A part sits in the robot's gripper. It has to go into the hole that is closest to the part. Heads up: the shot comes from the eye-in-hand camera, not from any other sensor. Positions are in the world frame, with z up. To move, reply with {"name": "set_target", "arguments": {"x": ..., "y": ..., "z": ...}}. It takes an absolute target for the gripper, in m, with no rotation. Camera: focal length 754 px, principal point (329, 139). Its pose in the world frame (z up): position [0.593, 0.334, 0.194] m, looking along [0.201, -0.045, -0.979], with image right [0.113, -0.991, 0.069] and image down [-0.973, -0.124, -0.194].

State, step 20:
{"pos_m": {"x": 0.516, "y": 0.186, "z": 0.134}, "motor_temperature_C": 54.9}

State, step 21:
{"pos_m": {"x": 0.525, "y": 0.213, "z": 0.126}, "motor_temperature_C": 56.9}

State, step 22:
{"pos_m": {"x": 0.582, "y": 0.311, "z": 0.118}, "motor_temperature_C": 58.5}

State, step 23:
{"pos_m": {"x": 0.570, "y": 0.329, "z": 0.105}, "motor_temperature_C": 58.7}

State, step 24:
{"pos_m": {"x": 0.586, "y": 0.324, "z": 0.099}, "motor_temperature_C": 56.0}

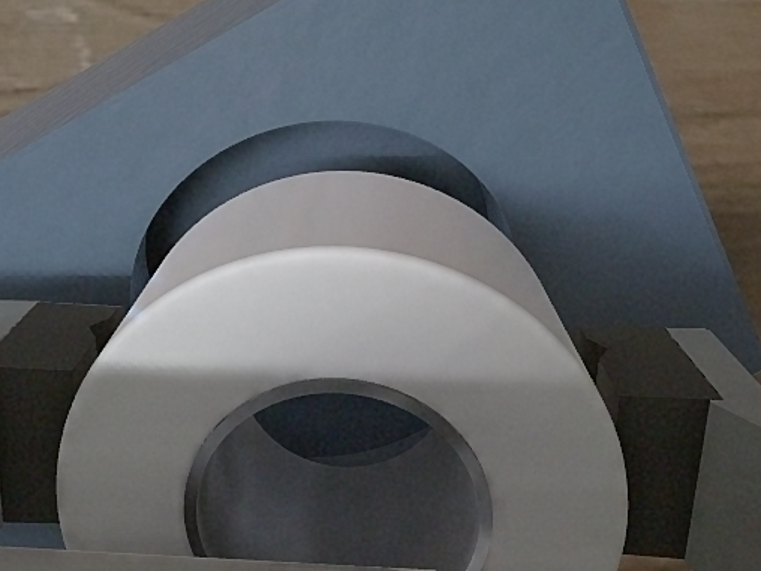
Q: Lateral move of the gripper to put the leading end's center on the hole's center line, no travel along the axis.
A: {"name": "set_target", "arguments": {"x": 0.588, "y": 0.325, "z": 0.100}}
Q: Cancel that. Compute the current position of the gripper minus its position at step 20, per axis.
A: {"x": 0.070, "y": 0.138, "z": -0.035}
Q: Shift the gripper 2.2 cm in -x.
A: {"name": "set_target", "arguments": {"x": 0.564, "y": 0.324, "z": 0.099}}
